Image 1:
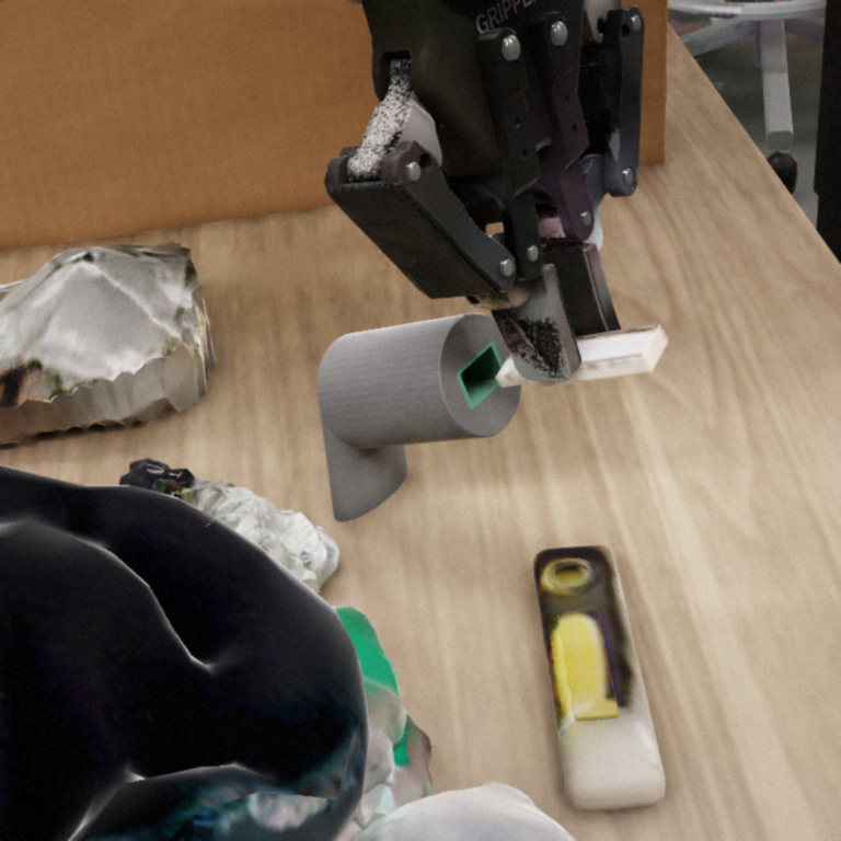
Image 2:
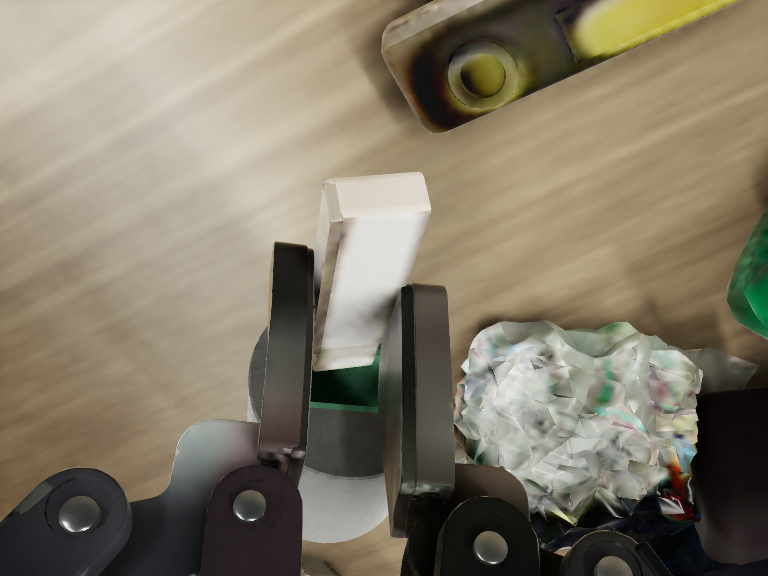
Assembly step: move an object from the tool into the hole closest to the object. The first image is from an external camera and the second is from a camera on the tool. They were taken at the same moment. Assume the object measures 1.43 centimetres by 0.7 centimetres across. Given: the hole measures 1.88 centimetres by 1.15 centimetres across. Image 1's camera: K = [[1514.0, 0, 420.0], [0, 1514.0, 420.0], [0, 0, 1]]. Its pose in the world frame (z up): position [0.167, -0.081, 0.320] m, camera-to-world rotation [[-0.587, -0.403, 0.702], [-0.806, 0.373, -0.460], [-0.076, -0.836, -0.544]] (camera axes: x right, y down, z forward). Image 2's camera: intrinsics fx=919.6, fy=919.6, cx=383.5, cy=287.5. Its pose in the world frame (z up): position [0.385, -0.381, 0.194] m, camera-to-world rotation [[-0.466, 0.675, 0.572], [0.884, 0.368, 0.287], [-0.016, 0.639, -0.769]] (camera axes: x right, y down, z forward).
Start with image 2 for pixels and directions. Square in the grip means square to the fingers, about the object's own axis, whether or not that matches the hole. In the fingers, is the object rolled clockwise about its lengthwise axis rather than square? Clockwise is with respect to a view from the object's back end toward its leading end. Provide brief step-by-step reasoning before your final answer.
Across its leading end, its midline runs from (312, 361) to (370, 354)
Square in the fingers, that would run from (311, 355) to (371, 360)
So it's rolled about 12° counterclockwise
Final answer: No
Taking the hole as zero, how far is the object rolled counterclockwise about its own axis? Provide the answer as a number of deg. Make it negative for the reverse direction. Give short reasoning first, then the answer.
Across its leading end, its midline runs from (312, 361) to (370, 354)
Matched to the hole, that would run from (312, 354) to (371, 361)
So it's rolled about 15° counterclockwise
Final answer: +15
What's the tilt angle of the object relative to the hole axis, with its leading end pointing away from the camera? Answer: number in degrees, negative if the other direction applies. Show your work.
If it were straight, the object would be seen about 24° from end-on
It's seen about 23° from end-on
Its back end leans 24 - 23 = 1° closer to the camera, so its leading end points farther from the camera
Final answer: +1
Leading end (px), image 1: (505, 371)
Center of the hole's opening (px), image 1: (481, 374)
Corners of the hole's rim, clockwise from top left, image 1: (459, 372), (491, 346), (504, 377), (472, 404)
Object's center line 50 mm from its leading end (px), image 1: (633, 352)
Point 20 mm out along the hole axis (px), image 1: (529, 368)
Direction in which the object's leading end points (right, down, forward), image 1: [-0.73, 0.09, 0.68]
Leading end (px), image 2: (341, 358)
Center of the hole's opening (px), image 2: (351, 378)
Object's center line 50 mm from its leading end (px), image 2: (372, 224)
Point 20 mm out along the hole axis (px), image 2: (363, 337)
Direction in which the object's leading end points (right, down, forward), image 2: [-0.13, 0.45, 0.88]
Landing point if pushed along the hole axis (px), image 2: (337, 372)
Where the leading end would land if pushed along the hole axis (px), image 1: (487, 373)
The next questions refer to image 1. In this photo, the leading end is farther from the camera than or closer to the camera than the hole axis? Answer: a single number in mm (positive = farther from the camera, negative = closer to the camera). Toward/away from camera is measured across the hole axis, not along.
+2.9
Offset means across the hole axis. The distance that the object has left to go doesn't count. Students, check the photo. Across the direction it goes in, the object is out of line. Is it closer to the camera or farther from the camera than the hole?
Farther
